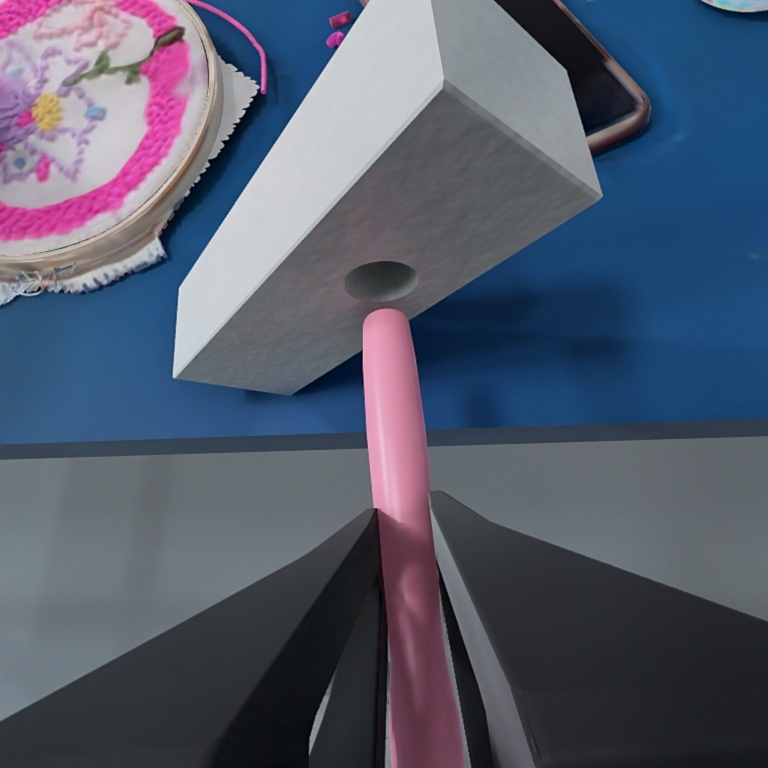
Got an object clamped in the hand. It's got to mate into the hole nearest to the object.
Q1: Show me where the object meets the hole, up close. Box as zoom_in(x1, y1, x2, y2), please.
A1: zoom_in(170, 190, 530, 550)
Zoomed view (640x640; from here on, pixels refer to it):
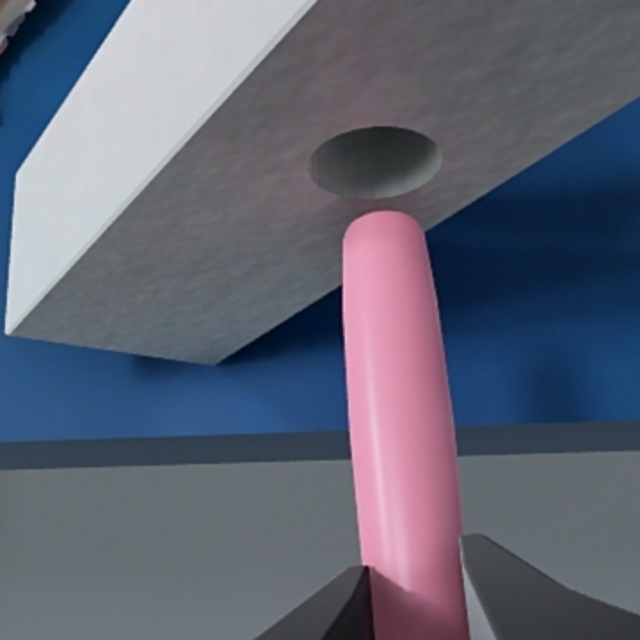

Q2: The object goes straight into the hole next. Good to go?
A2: Not yet. Swing the object's back end 4.7° away from the camera, pivoting on its leading end. Move the object 11 mm towards the camera. Then guide it straight in.
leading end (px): [382, 231]
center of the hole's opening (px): [375, 165]
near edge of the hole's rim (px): [371, 126]
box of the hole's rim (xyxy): [307, 126, 442, 199]
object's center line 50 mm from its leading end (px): [417, 583]
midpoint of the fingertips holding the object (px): [420, 599]
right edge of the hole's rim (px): [442, 158]
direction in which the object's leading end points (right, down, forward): [-0.08, -0.91, 0.41]
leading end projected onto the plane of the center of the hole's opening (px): [380, 206]
